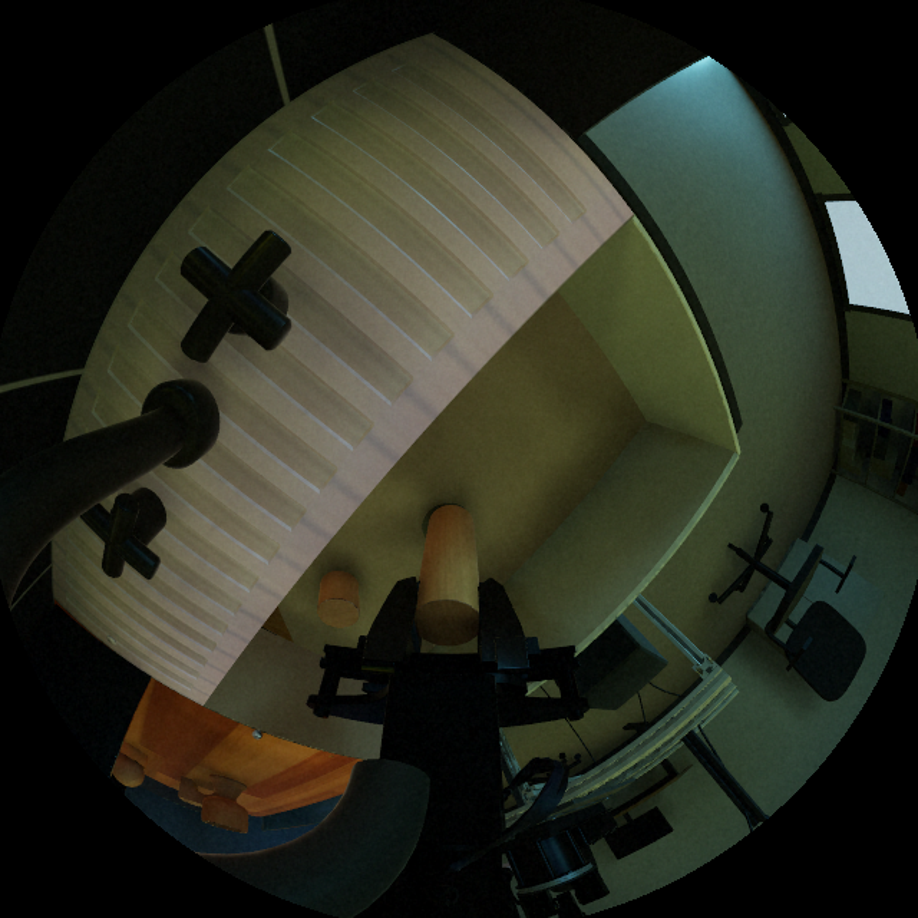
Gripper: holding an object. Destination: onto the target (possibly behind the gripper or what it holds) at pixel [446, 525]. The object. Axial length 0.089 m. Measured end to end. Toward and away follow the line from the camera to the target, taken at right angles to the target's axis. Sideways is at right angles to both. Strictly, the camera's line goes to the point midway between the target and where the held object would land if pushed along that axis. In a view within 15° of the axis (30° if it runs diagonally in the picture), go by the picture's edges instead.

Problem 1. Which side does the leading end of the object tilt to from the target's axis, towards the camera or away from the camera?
Away
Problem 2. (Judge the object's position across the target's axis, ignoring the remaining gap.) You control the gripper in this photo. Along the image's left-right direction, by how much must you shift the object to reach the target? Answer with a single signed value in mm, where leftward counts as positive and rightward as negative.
+2.9 mm
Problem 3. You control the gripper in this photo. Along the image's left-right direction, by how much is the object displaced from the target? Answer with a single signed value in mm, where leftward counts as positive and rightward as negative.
-2.9 mm
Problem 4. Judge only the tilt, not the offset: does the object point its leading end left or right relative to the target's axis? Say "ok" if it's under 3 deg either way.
Right
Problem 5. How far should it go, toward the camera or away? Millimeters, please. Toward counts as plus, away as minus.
-5.8 mm
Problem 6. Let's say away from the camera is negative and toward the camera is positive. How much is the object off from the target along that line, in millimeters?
+5.8 mm
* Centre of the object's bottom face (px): [451, 524]
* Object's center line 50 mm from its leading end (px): [449, 571]
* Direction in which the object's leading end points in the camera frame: [0.00, -0.29, 0.96]
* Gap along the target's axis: 10.8 mm
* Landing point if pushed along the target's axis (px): [447, 517]
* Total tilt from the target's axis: 15 deg
